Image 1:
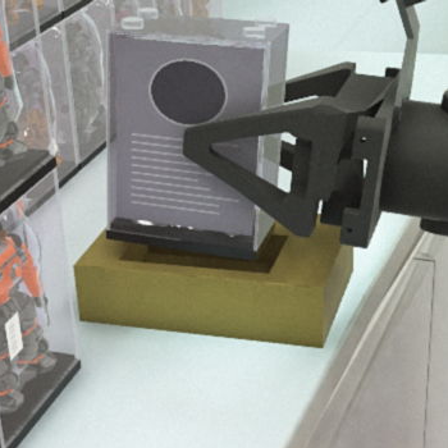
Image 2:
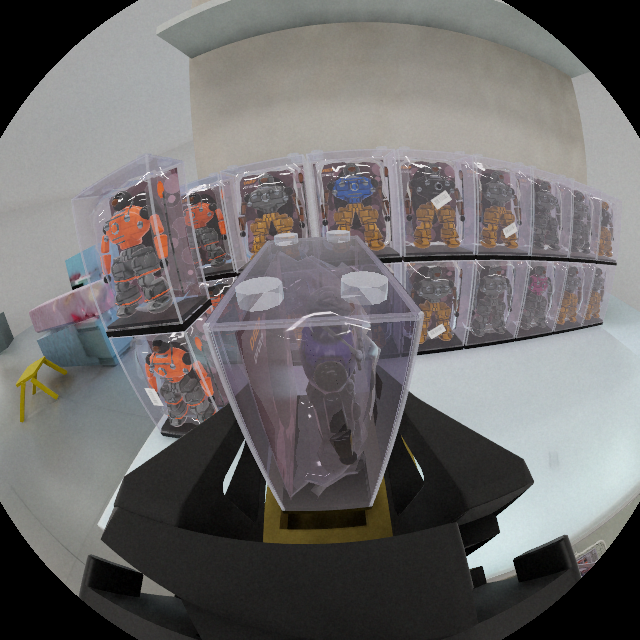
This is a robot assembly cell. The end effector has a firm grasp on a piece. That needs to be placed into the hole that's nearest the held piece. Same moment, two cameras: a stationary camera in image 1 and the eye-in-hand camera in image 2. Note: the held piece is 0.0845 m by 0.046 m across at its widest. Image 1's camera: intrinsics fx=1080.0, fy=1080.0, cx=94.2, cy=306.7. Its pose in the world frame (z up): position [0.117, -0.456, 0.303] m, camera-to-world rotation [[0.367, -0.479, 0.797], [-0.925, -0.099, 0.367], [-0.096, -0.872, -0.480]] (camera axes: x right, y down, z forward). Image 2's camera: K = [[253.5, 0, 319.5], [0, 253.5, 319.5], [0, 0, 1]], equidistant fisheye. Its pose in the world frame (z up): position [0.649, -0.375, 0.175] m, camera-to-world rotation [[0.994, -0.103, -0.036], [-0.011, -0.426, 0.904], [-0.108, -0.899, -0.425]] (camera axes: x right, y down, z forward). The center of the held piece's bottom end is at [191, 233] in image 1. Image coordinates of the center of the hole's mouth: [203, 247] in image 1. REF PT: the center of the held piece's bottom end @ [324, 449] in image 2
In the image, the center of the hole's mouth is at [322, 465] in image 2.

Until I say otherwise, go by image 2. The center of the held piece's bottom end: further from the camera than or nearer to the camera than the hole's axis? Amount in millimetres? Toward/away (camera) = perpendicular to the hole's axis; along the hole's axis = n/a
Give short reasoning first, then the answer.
Image 2: leading end at [324, 449], hole at [322, 465]
Image 1: leading end at [191, 233], hole at [203, 247]
Let g be the gap along the axis, d the offset away from image 2's camera, and s the offset to the right in image 2
s ≈ 3.1 mm
In image 2 it looks 9.8 mm out along the axis: 0.53 g + 0.85 d - 0.02 s = 9.8
In image 1 it looks 8.2 mm out along the axis: 0.9 g + 0.08 d + 0.43 s = 8.2
Solving: g = 7.0 mm, d = 7.2 mm
Answer: 7.2 mm further
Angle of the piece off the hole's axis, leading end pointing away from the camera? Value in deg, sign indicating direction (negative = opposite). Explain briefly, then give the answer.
Leading end at [324, 449]
50 mm back along its center line: [320, 395]
If it were straight, that would be at [314, 390]
The difference has a component of 5.4 px nearer to the camera
At about 1.36 px/mm, that's 5.4 / 1.36 = 4.0 mm
Its top leans asin(4.0 / 50) = 5° that way, so its leading end points further from the camera
Answer: +5
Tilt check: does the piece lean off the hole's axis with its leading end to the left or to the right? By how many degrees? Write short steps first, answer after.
Leading end at [324, 449]
50 mm back along its center line: [320, 395]
If it were straight, that would be at [314, 390]
The difference has a component of 5.2 px to the right
At about 2.07 px/mm, that's 5.2 / 2.07 = 2.5 mm
Its top leans asin(2.5 / 50) = 3° that way, so its leading end points to the left
Answer: 3 degrees left
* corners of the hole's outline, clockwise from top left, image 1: [145, 224], [288, 235], [269, 273], [118, 260]
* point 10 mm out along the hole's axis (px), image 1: [203, 231]
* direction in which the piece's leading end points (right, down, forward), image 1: [0.01, 0.89, 0.46]
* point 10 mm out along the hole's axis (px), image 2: [320, 457]
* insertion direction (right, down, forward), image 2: [0.11, 0.90, 0.43]
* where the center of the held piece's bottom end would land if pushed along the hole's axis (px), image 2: [325, 455]
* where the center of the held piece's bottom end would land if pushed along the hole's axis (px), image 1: [192, 245]
